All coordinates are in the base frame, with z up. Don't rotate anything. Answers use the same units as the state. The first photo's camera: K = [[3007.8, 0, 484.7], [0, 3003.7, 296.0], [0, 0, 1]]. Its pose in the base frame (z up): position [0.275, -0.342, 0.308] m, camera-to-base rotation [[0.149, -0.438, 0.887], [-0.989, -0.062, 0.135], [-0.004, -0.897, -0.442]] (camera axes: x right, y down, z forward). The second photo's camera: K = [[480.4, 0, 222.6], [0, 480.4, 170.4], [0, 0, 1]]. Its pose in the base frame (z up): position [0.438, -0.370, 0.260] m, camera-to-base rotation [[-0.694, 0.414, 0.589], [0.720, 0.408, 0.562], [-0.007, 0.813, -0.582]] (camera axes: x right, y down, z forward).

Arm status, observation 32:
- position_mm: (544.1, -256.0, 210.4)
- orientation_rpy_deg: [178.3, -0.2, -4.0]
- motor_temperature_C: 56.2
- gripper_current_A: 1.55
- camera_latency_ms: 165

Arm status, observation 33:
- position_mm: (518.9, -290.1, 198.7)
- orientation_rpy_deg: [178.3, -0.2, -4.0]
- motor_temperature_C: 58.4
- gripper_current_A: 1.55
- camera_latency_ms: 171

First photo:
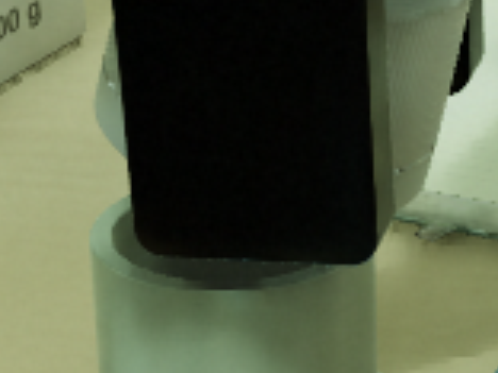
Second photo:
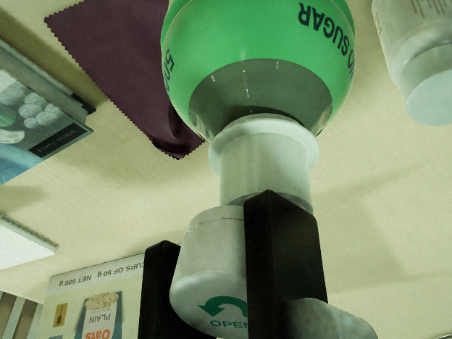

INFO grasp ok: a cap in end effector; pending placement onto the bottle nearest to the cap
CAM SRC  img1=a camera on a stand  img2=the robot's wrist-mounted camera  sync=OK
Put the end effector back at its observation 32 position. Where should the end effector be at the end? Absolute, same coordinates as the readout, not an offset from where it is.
(544.1, -256.0, 210.4)

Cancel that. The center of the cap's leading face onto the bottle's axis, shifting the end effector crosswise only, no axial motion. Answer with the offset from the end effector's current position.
(-8.7, 1.0, 0.0)

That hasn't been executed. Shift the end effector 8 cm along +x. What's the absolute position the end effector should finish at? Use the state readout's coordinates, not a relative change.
(598.9, -290.1, 198.7)
